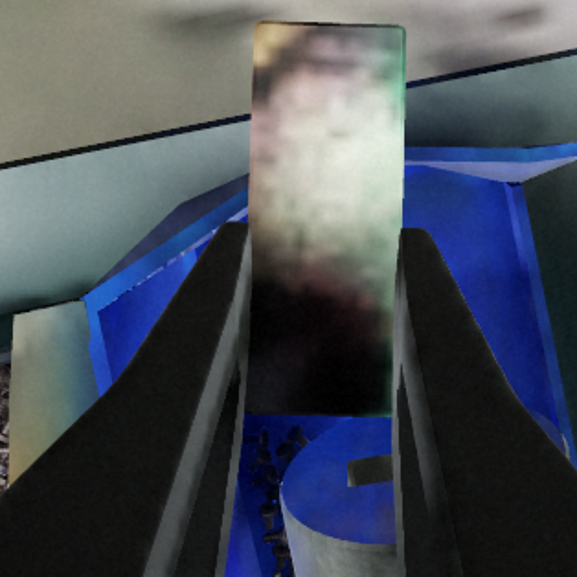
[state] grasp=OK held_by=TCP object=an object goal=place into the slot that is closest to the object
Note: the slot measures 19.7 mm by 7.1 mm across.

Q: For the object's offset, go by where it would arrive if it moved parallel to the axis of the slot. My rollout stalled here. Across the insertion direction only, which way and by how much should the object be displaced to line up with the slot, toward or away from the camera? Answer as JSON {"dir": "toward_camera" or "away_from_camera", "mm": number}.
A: {"dir": "away_from_camera", "mm": 8.2}
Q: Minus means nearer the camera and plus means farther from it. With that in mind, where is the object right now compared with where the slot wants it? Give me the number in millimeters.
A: -8.2 mm
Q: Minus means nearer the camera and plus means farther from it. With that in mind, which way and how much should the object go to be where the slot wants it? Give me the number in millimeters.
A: +8.2 mm
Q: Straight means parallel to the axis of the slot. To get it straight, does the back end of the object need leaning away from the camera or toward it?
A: Toward the camera
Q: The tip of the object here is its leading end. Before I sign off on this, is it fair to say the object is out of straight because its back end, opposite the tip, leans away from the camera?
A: Yes
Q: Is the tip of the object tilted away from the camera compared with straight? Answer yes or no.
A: no
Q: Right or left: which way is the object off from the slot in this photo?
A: It's off to the left.
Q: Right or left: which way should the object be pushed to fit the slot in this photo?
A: It should be pushed to the right.
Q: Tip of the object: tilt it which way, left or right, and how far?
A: 13° to the right
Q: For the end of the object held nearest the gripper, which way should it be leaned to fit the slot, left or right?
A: left
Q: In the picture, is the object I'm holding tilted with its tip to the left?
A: Yes
